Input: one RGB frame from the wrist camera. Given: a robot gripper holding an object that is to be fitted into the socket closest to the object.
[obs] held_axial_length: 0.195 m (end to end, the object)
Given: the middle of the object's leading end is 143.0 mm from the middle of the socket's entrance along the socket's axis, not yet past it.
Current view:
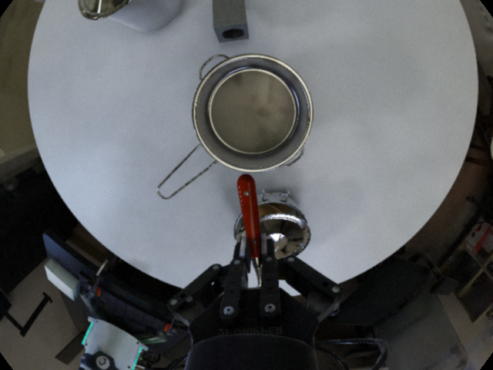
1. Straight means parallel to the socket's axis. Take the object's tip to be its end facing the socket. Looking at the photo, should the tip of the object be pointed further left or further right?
It should be pointed further right.
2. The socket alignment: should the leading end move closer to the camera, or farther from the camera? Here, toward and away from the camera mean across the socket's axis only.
closer
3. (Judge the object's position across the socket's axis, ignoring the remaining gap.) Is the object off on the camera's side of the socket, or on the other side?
the other side
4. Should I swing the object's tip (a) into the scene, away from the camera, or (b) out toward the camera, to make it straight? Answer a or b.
a
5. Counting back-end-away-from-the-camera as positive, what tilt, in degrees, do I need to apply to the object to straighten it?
-4 degrees
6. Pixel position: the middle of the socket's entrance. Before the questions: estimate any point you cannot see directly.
(233, 33)
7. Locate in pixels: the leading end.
(244, 173)
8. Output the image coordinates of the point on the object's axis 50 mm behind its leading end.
(252, 223)
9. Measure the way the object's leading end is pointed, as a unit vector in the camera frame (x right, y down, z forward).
[-0.15, -0.97, -0.18]
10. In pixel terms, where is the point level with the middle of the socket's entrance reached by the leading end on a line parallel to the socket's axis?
(233, 40)
